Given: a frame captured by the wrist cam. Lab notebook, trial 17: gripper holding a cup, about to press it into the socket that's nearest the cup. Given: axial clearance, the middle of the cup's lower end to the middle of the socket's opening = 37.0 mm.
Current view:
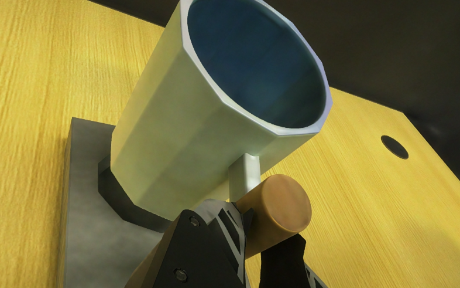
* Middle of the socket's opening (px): (154, 185)
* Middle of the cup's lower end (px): (170, 163)
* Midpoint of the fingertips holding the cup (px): (253, 210)
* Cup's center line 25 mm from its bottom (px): (186, 144)
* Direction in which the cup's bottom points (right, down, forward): [-0.51, 0.41, 0.76]
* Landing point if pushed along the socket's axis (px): (152, 198)
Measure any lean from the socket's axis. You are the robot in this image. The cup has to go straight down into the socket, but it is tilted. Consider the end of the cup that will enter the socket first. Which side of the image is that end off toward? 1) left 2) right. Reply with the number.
1
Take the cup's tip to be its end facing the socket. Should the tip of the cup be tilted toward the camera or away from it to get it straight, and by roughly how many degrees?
Toward the camera, 13°
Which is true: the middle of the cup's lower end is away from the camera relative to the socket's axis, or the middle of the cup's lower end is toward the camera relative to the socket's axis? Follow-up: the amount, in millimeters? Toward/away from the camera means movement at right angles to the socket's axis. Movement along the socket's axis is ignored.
13.4 mm toward
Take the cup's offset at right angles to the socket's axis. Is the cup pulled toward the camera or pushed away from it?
pulled
